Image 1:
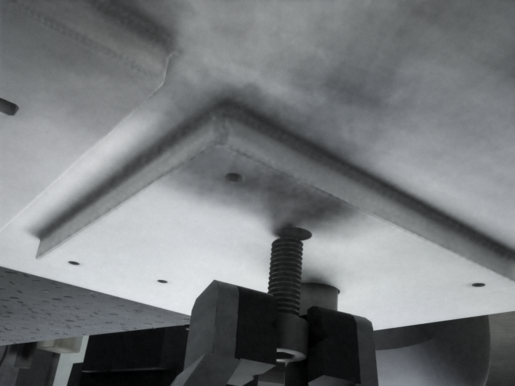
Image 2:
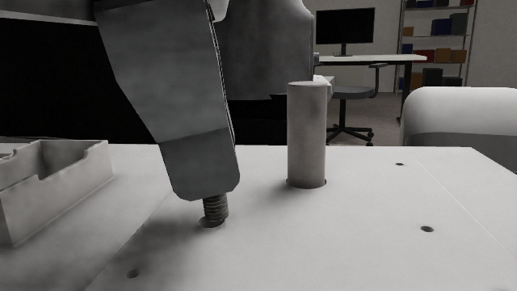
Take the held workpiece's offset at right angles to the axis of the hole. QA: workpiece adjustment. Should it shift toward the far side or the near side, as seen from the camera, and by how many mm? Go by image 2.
Far side, 1 mm

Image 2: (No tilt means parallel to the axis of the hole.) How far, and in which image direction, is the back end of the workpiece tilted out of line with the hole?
3.4° to the left

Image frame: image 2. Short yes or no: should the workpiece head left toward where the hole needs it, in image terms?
Yes
